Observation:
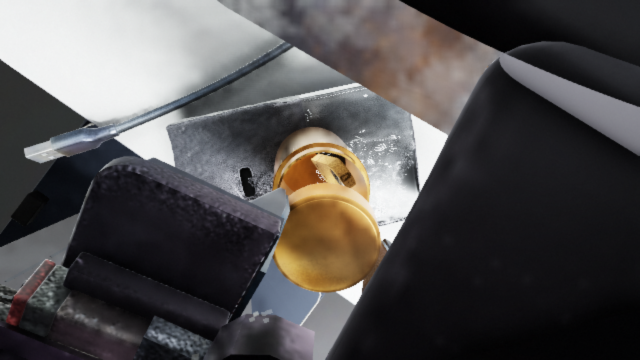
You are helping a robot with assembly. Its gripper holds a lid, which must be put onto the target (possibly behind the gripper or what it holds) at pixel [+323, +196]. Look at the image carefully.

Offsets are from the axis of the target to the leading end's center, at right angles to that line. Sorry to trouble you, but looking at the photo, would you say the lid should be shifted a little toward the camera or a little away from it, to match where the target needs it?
toward
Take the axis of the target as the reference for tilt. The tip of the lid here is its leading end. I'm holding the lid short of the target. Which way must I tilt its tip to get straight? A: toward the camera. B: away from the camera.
B
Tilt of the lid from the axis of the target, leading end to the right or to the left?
right
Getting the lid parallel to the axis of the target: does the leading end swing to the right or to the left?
left
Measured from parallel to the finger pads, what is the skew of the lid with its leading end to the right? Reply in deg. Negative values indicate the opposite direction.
0
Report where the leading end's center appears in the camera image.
(325, 231)
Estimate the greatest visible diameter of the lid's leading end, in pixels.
105
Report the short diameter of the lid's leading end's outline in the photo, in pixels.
93
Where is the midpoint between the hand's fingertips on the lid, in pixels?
(326, 227)
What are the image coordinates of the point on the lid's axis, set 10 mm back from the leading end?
(325, 246)
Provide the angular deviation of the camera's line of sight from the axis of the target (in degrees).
14
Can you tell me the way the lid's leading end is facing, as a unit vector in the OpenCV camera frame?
[0.00, -0.36, 0.93]
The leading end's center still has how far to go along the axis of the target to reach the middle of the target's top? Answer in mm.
Hard to tell when looking along the axis: probably 0 to 16 mm. A side view would settle it.
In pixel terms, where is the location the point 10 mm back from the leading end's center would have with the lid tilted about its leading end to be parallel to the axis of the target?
(328, 241)
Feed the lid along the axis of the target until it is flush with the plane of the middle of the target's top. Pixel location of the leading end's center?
(323, 226)
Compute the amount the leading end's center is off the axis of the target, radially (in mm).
10
